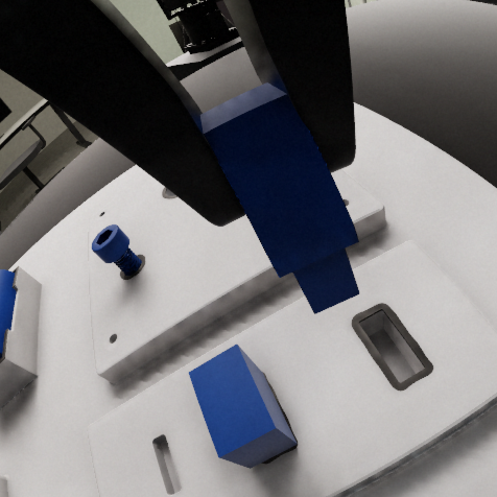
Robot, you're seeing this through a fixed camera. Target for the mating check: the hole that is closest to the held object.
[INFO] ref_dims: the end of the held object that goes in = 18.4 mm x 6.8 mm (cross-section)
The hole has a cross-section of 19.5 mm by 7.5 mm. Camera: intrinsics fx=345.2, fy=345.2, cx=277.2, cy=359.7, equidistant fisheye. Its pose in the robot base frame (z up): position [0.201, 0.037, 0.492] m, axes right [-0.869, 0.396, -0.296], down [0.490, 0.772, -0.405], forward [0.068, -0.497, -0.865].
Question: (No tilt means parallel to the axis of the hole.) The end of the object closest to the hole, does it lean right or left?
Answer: It leans right.
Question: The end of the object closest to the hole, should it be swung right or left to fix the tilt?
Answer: It should be swung left.
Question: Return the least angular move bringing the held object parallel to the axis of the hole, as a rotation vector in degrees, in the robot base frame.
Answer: [-7, -2, 0]
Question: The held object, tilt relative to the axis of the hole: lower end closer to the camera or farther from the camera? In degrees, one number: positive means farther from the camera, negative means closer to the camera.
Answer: -6
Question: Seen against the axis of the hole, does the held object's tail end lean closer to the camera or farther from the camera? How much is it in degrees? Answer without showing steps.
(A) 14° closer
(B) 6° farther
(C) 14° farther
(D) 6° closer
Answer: B
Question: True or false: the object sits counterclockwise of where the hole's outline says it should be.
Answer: False.
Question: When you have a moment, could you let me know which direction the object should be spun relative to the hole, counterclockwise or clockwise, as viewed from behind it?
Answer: Counterclockwise
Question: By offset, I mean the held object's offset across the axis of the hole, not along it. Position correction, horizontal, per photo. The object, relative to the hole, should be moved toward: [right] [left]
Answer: Right
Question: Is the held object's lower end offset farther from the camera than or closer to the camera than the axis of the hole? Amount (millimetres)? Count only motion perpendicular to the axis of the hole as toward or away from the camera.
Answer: 2 mm closer
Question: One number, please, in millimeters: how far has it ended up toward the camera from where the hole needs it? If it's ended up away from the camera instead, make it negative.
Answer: +2 mm
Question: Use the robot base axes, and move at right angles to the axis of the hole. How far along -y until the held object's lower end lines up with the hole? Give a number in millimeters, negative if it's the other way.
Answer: -2
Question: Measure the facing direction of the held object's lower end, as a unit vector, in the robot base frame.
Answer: [-0.04, 0.13, -0.99]
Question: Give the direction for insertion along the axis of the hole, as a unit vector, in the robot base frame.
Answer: [0.00, 0.00, -1.00]
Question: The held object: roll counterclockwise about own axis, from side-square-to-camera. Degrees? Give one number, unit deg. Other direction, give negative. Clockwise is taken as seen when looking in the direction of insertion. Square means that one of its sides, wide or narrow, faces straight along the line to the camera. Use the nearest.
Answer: +3
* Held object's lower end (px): [316, 263]
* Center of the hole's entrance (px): [390, 343]
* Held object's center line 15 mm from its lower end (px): [279, 182]
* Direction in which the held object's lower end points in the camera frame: [0.38, 0.48, 0.79]
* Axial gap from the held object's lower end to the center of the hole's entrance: 36 mm
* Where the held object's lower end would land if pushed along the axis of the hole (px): [346, 359]
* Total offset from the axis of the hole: 12 mm
